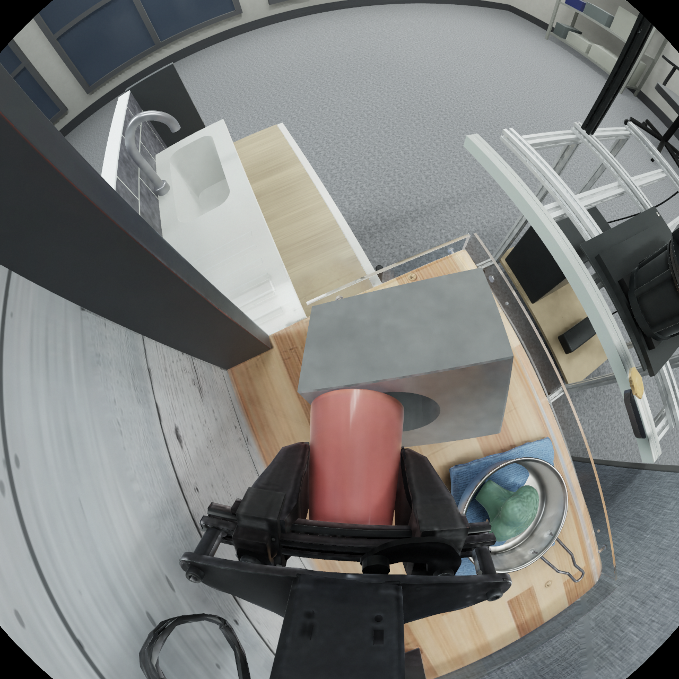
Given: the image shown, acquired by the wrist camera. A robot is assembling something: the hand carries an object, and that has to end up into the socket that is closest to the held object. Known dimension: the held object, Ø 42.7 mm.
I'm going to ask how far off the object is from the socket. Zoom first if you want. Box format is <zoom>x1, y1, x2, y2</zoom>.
<zoom>220, 270, 530, 580</zoom>
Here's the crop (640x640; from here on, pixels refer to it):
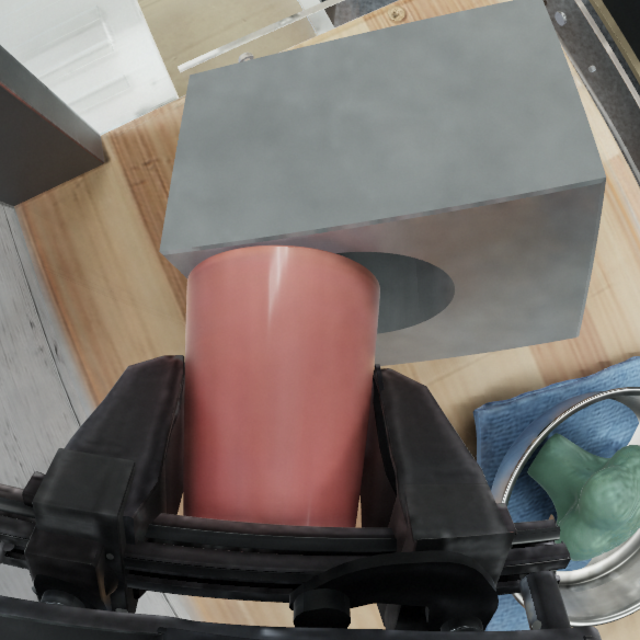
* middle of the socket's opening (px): [355, 299]
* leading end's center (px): [283, 291]
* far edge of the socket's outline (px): [351, 335]
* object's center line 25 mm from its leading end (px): [277, 399]
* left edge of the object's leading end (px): [188, 288]
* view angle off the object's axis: 65 deg
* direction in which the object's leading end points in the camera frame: [0.08, -0.78, 0.62]
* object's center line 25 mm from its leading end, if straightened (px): [278, 399]
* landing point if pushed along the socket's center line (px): [283, 286]
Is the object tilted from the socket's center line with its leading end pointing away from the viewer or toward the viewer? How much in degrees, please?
0 deg
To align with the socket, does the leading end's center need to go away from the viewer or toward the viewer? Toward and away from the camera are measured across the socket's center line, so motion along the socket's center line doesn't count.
away
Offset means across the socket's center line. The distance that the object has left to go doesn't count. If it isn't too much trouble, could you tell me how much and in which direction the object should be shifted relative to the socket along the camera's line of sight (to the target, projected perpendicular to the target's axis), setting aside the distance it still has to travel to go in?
7 mm away from the camera
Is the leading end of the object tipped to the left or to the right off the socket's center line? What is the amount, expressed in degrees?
0 deg
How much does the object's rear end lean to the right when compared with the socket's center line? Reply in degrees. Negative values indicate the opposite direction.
0
